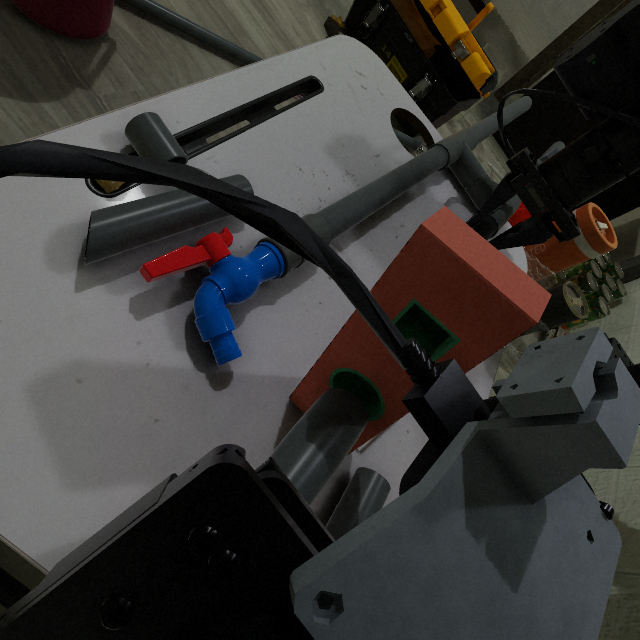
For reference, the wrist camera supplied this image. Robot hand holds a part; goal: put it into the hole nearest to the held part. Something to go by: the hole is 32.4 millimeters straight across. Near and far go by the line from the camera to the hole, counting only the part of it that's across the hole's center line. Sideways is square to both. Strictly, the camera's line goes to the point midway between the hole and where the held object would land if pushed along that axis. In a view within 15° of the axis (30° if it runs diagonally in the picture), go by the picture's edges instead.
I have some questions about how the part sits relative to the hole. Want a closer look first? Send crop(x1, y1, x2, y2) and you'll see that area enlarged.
crop(240, 360, 400, 520)
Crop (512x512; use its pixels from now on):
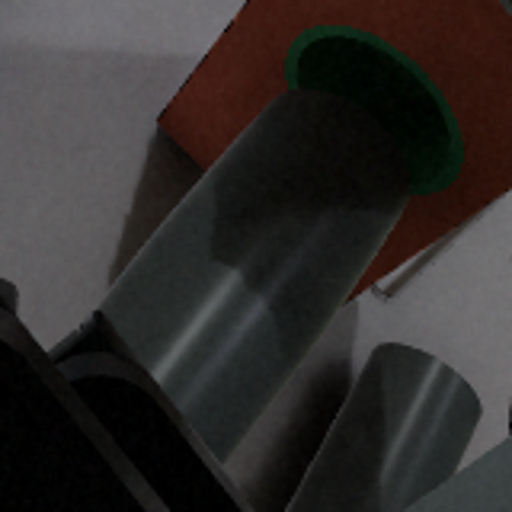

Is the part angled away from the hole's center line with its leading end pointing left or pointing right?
Left

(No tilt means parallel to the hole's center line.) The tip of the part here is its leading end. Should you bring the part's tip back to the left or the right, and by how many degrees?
The right, 3°

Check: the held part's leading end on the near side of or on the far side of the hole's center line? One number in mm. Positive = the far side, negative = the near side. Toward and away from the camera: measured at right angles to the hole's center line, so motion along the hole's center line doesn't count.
5.9

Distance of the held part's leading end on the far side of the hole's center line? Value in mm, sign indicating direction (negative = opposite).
5.9

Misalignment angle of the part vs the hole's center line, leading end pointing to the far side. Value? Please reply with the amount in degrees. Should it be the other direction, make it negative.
6

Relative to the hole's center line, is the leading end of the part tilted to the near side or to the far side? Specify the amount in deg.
6° to the far side

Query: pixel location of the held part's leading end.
[335, 156]

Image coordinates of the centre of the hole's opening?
[370, 111]

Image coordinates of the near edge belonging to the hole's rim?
[408, 68]

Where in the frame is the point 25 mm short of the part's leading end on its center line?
[262, 251]

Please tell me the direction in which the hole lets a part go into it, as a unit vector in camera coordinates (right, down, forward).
[0.59, -0.49, 0.64]

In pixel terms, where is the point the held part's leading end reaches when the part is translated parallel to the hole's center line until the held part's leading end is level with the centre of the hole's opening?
[360, 128]
